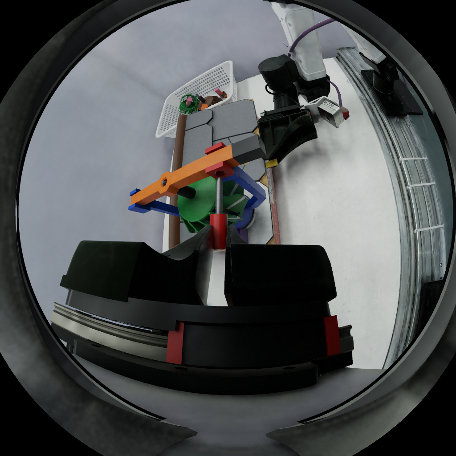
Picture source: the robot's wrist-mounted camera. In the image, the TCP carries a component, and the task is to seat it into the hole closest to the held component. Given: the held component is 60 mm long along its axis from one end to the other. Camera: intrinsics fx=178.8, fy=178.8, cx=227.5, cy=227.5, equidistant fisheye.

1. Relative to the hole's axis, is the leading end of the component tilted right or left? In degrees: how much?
4.2 degrees right
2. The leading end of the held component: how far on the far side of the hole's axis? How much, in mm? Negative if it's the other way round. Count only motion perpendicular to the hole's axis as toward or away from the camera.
2
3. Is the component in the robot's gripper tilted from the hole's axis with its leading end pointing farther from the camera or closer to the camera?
Closer
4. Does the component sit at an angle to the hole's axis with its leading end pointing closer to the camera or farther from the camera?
Closer
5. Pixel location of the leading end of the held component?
(219, 177)
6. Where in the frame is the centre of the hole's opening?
(220, 173)
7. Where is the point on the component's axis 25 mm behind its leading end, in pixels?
(219, 206)
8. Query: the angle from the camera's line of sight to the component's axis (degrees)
72.0
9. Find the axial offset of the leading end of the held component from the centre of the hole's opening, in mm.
3
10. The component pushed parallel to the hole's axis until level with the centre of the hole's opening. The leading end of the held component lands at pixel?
(219, 174)
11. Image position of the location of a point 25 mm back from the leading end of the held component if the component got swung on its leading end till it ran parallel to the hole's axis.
(221, 204)
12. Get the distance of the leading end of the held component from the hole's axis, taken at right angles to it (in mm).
2
